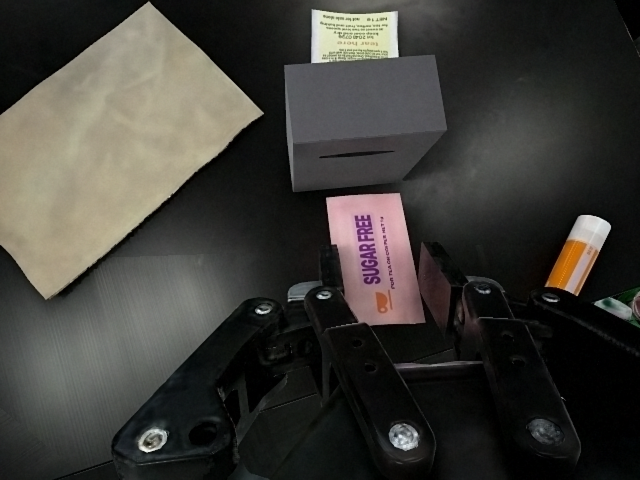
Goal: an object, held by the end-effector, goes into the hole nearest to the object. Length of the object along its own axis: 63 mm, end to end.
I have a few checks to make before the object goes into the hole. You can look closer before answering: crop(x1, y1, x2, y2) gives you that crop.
crop(180, 120, 460, 400)
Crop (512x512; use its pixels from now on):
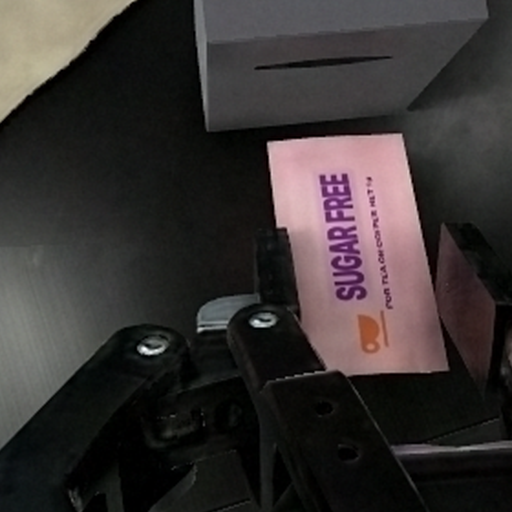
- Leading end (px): (334, 136)
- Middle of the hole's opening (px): (327, 62)
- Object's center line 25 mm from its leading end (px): (348, 224)
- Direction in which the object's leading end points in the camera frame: [-0.08, -0.89, 0.44]
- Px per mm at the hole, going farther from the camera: 1.3
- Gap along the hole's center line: 20 mm
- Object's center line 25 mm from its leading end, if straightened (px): (347, 233)
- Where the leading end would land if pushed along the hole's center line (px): (325, 62)
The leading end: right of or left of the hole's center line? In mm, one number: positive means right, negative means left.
-1
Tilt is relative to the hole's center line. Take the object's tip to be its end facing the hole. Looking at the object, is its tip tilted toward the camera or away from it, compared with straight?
away
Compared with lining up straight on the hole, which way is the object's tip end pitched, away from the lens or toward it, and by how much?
Away from the lens, 18°
